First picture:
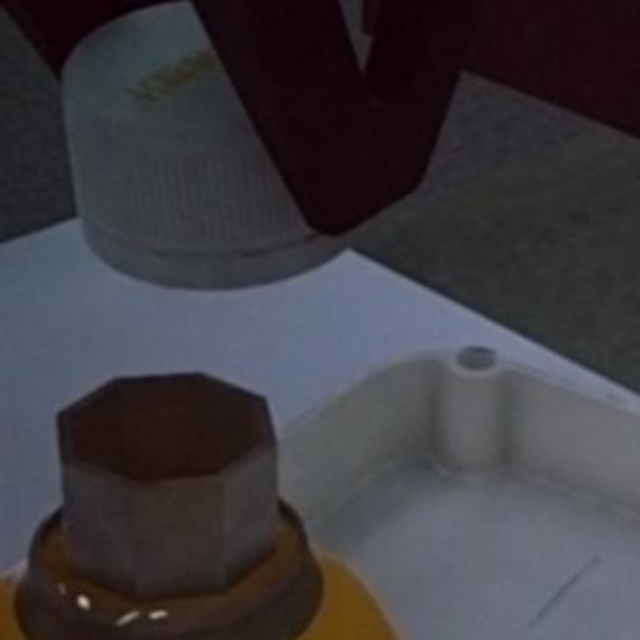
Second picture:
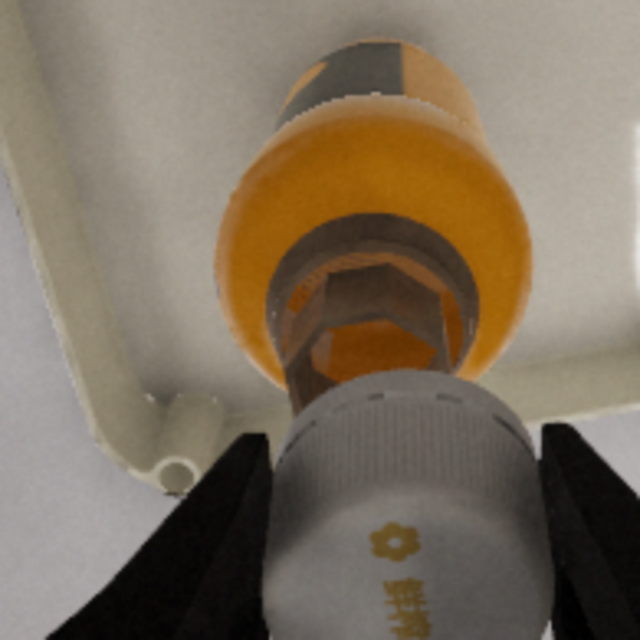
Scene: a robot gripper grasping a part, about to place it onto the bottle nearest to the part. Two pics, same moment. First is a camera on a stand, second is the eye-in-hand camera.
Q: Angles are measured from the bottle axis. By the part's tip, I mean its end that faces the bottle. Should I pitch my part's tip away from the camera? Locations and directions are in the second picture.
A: Yes.
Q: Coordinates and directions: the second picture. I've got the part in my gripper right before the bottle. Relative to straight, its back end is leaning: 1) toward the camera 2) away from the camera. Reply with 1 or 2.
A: 2
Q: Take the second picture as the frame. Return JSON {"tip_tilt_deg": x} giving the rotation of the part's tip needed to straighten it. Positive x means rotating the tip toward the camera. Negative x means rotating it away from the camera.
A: {"tip_tilt_deg": -7}
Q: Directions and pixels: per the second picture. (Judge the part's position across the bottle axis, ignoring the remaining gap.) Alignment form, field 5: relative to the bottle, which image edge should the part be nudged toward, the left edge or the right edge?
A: Left edge
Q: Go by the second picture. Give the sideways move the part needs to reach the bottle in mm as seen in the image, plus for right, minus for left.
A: -4.9 mm
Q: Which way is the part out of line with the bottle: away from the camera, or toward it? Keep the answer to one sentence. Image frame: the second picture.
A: It is out of line toward the camera.
